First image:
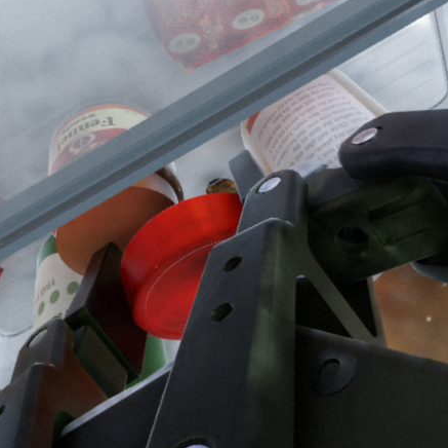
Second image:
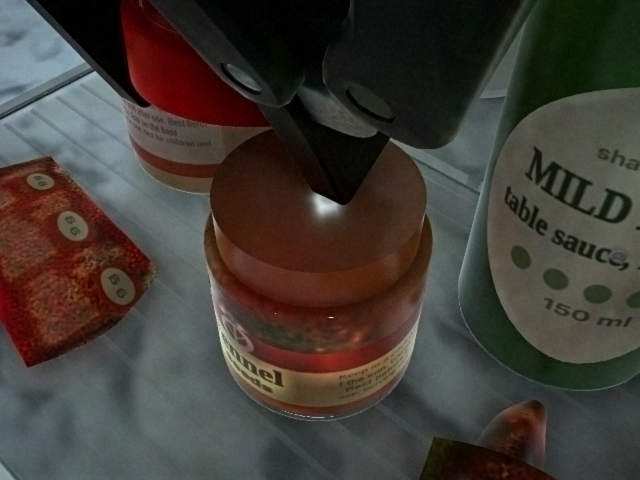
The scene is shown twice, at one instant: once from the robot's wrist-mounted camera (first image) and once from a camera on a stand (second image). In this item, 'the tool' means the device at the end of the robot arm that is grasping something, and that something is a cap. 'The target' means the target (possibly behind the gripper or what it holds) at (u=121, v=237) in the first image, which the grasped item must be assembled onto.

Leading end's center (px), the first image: [197, 251]
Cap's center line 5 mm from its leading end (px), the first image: [203, 266]
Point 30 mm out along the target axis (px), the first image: [135, 322]
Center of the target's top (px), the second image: [318, 188]
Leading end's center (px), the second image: [254, 65]
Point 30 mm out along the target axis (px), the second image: [318, 43]
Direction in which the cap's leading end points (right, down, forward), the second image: [-0.02, 0.76, 0.65]
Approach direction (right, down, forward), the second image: [0.00, 0.67, 0.74]
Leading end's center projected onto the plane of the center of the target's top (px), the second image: [259, 130]
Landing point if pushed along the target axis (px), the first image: [185, 215]

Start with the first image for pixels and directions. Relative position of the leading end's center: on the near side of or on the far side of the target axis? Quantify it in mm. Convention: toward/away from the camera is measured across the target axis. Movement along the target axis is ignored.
Near side, 2 mm

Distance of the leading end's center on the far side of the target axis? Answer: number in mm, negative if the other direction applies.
-2

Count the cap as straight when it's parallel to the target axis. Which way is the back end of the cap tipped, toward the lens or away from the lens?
Away from the lens

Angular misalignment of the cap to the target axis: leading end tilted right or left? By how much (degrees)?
Left, 6.2°

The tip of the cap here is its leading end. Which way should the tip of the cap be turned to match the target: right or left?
Right

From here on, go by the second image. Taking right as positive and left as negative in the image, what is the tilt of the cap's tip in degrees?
-1.6°

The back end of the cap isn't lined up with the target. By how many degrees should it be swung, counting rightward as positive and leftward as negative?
-1.6°
